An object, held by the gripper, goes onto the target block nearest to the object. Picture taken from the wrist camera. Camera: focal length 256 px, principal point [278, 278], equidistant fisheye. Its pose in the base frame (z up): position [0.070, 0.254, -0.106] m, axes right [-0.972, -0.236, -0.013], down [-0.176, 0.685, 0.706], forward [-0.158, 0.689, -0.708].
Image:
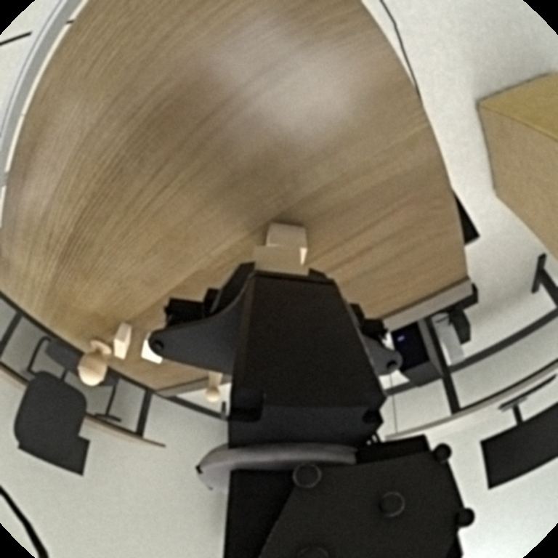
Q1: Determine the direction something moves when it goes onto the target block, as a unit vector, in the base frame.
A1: [0.00, 0.00, -1.00]
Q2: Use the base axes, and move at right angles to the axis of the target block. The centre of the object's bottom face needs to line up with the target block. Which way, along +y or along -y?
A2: +y
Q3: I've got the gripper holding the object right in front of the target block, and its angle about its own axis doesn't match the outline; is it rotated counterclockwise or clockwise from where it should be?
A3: It's rotated 11.7° counterclockwise from where it should be.
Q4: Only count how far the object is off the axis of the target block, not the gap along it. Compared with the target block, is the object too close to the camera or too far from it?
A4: Too close
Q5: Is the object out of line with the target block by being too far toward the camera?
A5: Yes
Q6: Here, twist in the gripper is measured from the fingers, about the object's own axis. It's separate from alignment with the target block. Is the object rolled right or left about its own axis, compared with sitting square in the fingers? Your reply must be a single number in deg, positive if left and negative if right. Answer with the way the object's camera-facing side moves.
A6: 10.3
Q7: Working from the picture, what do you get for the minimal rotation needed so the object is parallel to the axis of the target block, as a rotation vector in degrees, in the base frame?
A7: [-1, -1, 0]
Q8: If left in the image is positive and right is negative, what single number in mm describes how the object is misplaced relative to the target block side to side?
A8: +4.3 mm
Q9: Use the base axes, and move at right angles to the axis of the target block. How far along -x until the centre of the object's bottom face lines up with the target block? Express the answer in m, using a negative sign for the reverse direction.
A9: 0.0082
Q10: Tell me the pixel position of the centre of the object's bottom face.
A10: [278, 263]
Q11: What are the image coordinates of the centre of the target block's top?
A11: [284, 260]
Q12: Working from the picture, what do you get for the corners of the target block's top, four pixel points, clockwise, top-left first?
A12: [268, 243], [307, 248], [299, 276], [263, 271]
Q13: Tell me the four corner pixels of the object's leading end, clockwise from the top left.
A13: [254, 245], [300, 244], [299, 278], [258, 279]
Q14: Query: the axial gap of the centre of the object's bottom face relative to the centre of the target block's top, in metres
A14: 0.0219 m
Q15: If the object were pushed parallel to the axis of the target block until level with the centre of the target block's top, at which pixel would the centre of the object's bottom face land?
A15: [278, 242]
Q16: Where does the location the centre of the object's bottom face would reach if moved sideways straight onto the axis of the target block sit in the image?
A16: [284, 281]
